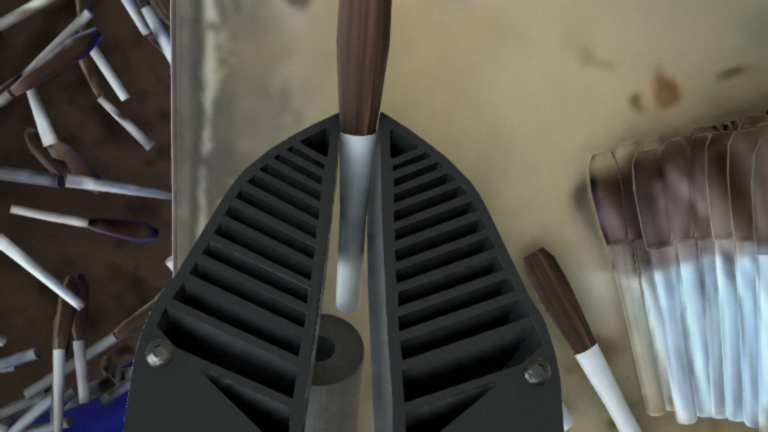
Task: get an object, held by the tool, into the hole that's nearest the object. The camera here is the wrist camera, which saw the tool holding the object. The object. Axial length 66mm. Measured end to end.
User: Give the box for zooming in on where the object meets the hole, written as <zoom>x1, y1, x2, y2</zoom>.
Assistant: <zoom>260, 190, 490, 420</zoom>
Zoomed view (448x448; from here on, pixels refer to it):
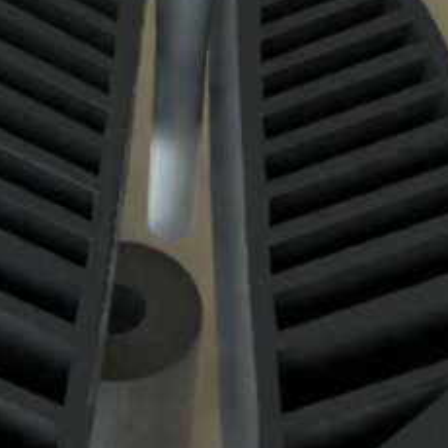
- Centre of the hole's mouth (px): (115,308)
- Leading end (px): (171,223)
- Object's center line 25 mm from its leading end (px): (182,25)
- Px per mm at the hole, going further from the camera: 8.7
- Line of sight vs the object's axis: 43°
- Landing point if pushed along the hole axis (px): (170,240)
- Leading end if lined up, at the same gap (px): (115,291)
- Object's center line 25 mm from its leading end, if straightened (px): (182,36)
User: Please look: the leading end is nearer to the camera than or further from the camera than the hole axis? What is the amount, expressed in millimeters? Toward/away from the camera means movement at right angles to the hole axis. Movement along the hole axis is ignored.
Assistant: Further, 8.4 mm
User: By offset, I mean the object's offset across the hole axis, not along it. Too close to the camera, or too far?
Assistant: Too far.
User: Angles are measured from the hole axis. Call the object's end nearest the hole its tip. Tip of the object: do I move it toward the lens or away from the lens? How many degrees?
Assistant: Away from the lens, 3°
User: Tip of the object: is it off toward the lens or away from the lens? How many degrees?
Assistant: Toward the lens, 3°
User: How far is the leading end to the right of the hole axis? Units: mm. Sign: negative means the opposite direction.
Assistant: 4.9
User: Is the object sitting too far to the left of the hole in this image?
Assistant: No
